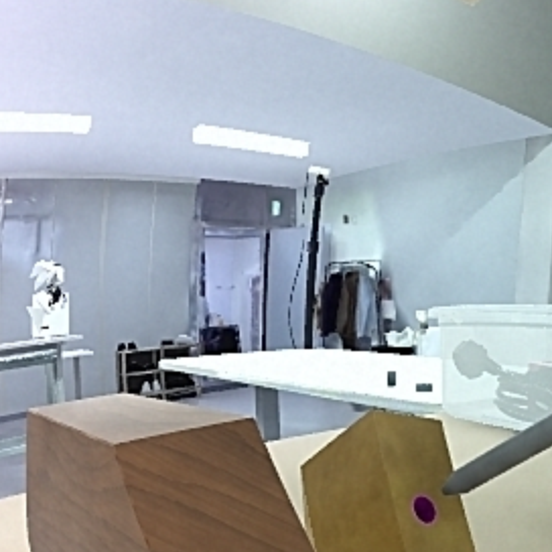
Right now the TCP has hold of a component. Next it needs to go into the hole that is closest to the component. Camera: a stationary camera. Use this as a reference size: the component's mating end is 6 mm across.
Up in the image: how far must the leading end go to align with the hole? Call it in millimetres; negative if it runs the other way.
-1

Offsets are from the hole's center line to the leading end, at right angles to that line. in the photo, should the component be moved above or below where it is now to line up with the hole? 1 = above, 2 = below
2

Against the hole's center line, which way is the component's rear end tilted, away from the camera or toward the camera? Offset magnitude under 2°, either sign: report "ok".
ok
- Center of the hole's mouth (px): [424, 509]
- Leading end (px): [444, 491]
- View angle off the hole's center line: 46°
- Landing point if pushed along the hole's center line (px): [427, 500]
